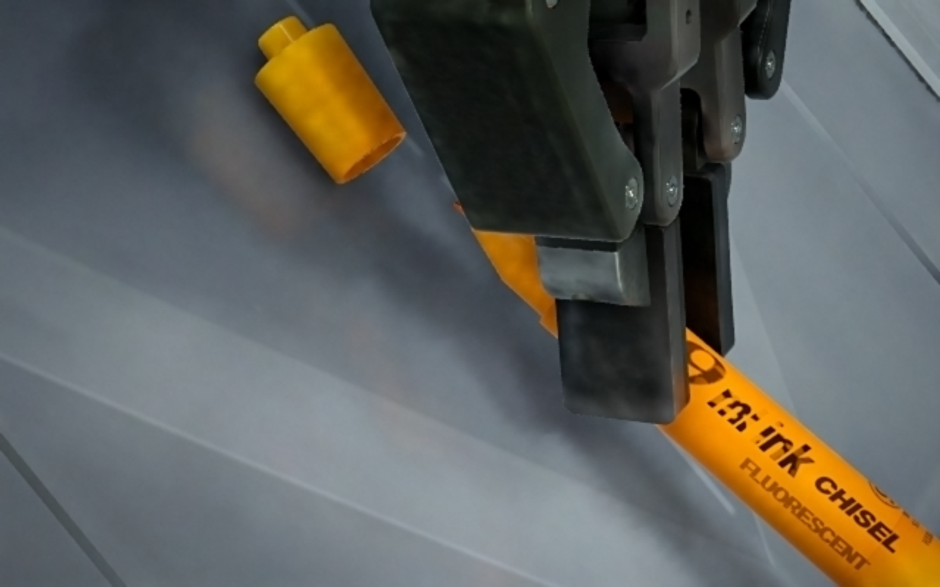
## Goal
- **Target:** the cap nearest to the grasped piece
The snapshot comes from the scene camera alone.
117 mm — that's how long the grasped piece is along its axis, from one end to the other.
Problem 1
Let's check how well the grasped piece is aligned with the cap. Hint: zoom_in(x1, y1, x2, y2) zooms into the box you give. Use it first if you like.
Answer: zoom_in(290, 50, 560, 320)
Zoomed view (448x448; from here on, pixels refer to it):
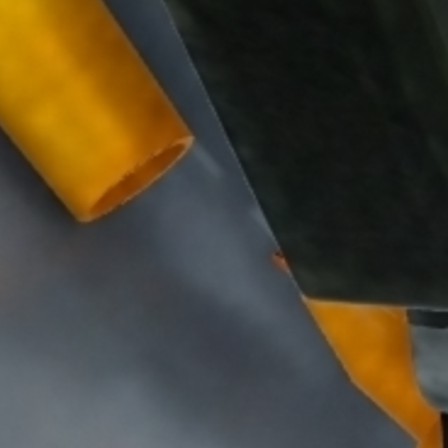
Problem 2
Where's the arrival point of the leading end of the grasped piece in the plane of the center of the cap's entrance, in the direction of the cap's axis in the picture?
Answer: (198, 131)
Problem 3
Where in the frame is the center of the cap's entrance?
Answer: (136, 180)
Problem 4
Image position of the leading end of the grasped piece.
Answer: (282, 245)
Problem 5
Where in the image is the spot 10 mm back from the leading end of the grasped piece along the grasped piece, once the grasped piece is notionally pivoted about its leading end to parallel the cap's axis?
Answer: (336, 317)
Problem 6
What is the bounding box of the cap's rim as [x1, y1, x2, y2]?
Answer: [87, 142, 185, 217]
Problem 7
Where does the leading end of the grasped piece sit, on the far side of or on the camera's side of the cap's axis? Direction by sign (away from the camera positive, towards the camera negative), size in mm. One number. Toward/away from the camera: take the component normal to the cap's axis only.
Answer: -2
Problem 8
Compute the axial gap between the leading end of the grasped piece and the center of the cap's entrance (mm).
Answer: 16 mm
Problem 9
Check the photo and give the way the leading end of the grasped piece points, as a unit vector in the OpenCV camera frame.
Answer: [-0.75, -0.65, 0.09]
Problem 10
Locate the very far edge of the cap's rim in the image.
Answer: (143, 187)
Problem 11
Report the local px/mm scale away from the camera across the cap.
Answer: 1.4
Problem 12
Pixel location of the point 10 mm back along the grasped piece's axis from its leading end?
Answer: (350, 304)
